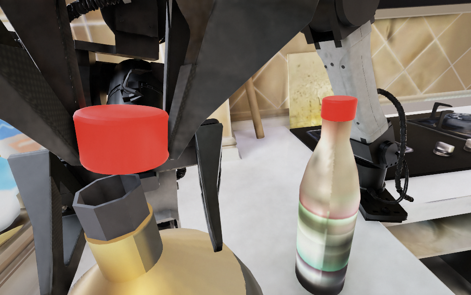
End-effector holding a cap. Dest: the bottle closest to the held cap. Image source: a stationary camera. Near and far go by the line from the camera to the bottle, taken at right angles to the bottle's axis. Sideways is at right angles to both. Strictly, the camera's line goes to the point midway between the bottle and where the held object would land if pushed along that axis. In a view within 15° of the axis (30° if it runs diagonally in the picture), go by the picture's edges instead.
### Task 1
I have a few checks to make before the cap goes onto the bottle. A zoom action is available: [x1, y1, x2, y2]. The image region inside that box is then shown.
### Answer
[40, 70, 230, 260]
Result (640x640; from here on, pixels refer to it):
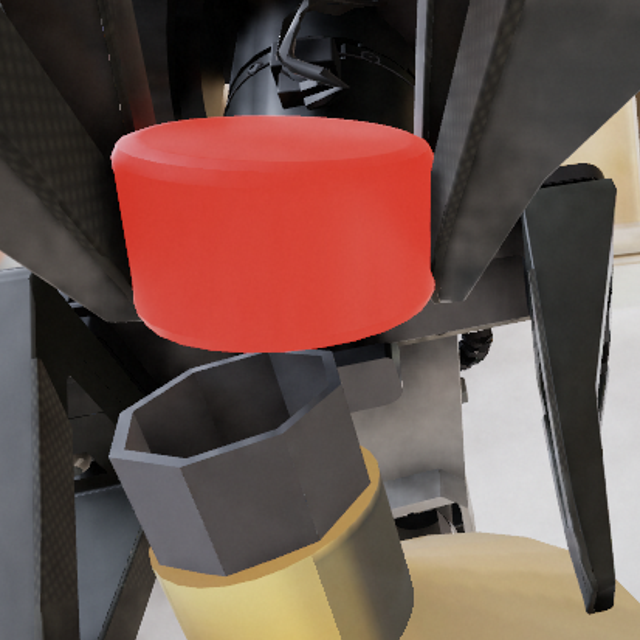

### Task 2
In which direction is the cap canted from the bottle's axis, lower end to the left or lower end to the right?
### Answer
Left

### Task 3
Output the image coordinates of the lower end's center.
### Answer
(298, 299)

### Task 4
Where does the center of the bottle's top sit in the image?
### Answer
(232, 398)

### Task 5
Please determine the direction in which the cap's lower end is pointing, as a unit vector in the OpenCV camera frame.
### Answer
[-0.09, 0.94, 0.32]

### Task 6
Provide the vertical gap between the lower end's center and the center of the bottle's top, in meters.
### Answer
0.012 m

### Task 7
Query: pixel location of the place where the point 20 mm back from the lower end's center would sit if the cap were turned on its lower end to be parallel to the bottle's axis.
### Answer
(249, 137)

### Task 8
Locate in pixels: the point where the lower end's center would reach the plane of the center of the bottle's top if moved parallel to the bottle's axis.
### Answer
(323, 382)
